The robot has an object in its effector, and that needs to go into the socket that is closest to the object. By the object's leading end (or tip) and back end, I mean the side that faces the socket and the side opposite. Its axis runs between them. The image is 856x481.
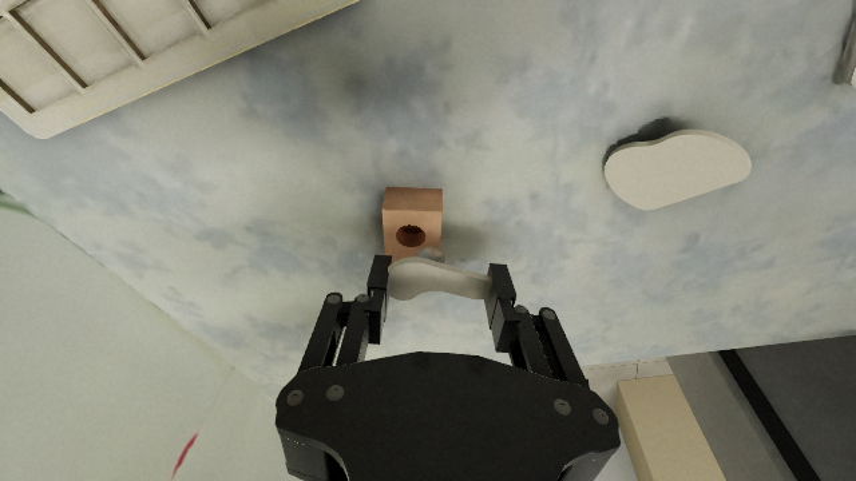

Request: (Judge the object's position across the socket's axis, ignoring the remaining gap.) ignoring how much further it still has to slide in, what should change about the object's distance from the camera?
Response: make it farther
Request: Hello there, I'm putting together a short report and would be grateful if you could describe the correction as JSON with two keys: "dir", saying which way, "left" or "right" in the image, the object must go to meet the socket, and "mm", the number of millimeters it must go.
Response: {"dir": "left", "mm": 10}
